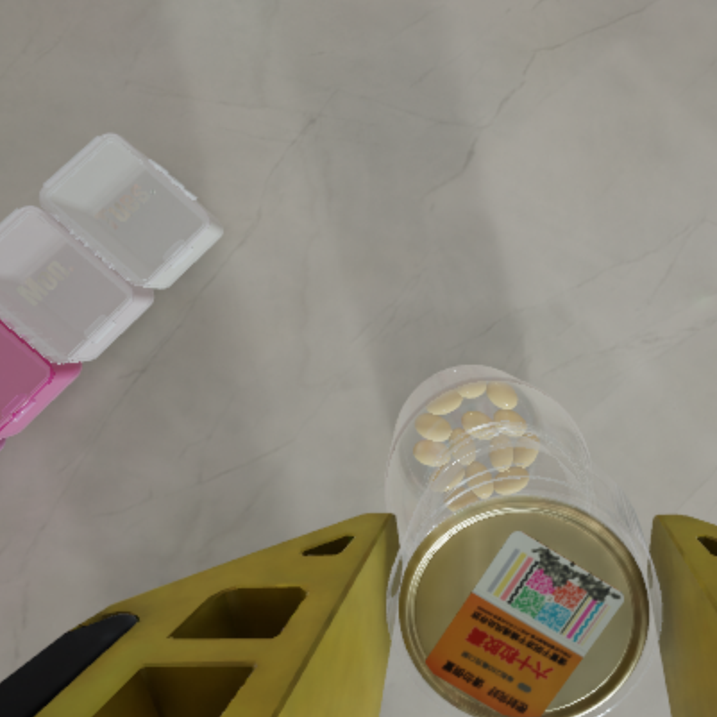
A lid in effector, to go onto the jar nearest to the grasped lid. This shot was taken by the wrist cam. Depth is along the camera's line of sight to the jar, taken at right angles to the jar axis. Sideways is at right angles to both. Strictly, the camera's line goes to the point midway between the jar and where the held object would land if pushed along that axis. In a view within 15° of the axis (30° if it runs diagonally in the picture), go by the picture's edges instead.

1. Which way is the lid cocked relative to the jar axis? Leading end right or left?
right
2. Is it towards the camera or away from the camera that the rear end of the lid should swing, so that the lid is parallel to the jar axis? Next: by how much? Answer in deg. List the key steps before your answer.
Leading end at (524, 554)
10 mm back along its center line: (523, 593)
If it were straight, that would be at (537, 580)
The difference has a component of 6.1 px away from the camera
At about 6.77 px/mm, that's 6.1 / 6.77 = 0.9 mm
Its rear end leans asin(0.9 / 10) = 5° that way, so its leading end points towards the camera
Answer: towards, 5°
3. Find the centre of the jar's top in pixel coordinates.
(514, 528)
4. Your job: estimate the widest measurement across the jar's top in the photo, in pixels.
187 px
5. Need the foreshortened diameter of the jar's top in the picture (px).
175 px
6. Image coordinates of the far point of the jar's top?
(553, 609)
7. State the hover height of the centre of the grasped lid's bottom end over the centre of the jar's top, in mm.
12.3 mm
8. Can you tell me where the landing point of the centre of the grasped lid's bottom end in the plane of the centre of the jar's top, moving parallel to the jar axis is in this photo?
(512, 529)
